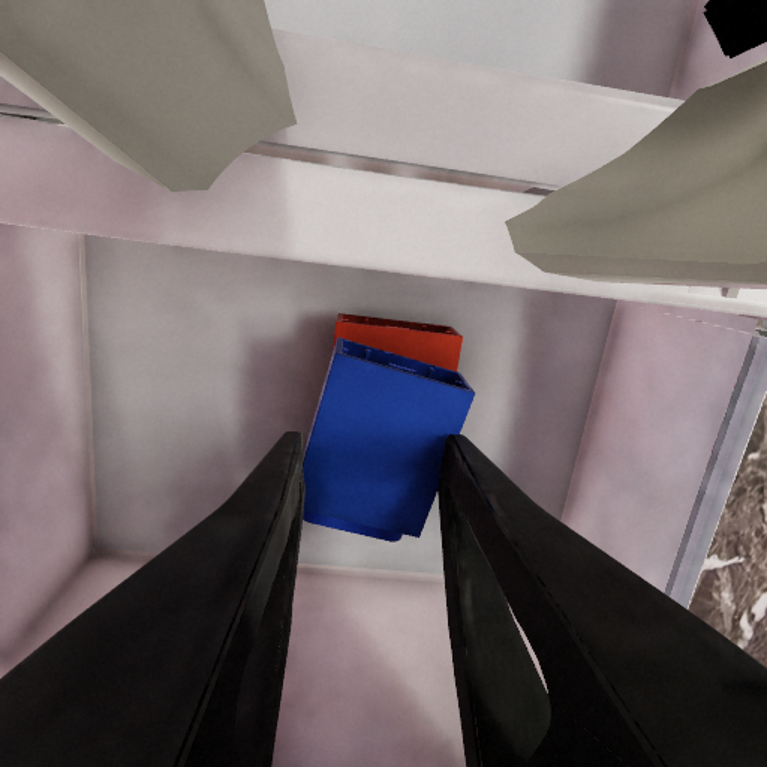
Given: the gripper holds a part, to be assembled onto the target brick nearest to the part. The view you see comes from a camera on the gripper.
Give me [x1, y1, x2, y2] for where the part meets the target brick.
[200, 220, 560, 580]
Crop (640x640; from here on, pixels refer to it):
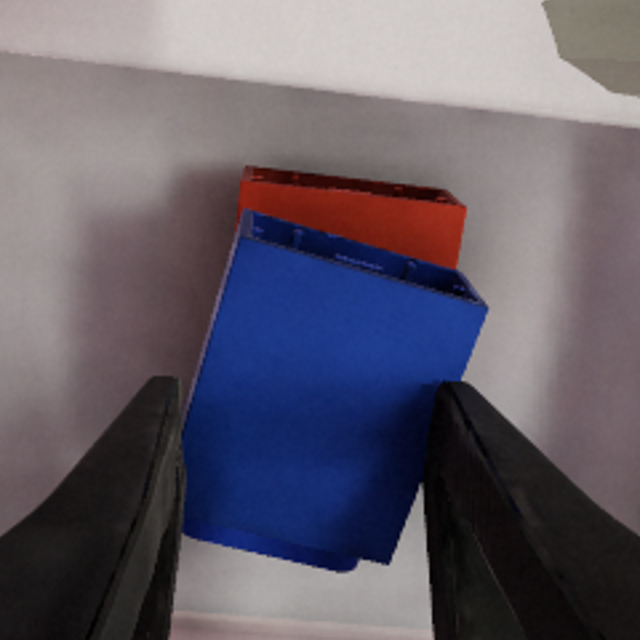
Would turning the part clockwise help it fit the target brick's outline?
No.
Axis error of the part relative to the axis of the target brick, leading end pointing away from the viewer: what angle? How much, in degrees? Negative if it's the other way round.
-1.7
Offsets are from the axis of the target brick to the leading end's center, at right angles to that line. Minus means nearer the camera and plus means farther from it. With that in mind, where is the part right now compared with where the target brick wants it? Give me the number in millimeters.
+4.7 mm
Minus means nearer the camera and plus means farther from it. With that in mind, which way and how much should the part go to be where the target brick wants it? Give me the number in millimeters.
-4.7 mm
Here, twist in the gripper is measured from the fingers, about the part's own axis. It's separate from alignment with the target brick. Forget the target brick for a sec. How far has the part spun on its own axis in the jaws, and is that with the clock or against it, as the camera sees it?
15.1 degrees with the clock
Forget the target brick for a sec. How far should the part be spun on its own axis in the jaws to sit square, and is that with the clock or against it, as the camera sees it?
15.1 degrees against the clock
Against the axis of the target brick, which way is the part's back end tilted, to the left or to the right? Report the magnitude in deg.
0.5 deg right
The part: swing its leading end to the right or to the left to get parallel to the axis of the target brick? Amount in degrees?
0.5 deg right
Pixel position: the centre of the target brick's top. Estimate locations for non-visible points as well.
(337, 325)
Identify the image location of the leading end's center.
(313, 364)
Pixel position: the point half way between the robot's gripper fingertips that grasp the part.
(307, 425)
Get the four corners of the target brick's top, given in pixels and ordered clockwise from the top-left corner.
(239, 178), (470, 206), (425, 457), (213, 437)
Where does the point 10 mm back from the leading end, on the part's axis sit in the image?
(317, 393)
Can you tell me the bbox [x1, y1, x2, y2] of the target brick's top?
[213, 178, 470, 457]
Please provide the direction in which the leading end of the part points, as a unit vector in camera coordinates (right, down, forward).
[-0.06, -0.30, 0.95]
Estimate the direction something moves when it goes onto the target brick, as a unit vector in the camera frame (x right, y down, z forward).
[-0.05, -0.28, 0.96]
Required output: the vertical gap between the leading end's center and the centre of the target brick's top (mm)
1.7
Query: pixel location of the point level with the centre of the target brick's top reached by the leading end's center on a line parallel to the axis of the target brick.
(313, 360)
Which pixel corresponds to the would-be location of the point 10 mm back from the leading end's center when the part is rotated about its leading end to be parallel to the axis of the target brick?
(316, 391)
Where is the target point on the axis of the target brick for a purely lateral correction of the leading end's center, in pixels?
(338, 329)
